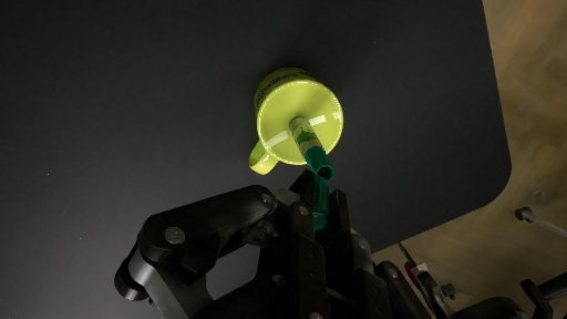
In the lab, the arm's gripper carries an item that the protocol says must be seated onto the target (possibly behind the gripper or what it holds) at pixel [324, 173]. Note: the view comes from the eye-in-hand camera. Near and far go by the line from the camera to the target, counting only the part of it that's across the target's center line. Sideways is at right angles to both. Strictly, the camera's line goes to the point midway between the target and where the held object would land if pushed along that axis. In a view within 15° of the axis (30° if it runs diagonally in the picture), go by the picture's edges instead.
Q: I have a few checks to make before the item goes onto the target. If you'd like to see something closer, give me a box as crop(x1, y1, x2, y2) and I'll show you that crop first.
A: crop(240, 130, 360, 250)
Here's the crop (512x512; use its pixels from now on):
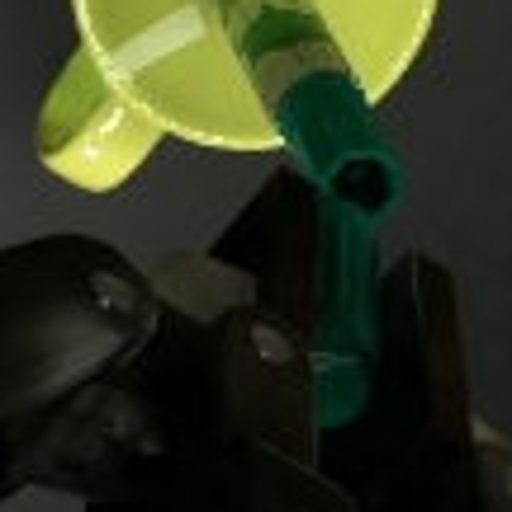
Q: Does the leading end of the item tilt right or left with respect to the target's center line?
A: Right
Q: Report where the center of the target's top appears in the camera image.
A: (361, 187)
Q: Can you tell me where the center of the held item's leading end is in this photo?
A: (315, 243)
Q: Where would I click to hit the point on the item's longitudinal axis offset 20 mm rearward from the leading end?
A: (316, 326)
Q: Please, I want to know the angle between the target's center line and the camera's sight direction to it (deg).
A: 27
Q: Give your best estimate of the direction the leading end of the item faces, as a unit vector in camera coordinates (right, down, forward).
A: [0.08, -0.46, 0.89]
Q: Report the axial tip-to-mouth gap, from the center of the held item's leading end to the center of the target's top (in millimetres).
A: 13.2
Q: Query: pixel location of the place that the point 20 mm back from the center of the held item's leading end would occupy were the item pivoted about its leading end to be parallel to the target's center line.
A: (345, 311)
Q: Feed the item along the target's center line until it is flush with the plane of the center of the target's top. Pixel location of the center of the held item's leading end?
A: (299, 205)
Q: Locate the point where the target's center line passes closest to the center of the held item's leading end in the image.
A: (382, 224)
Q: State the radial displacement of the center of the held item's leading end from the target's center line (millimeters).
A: 9.6
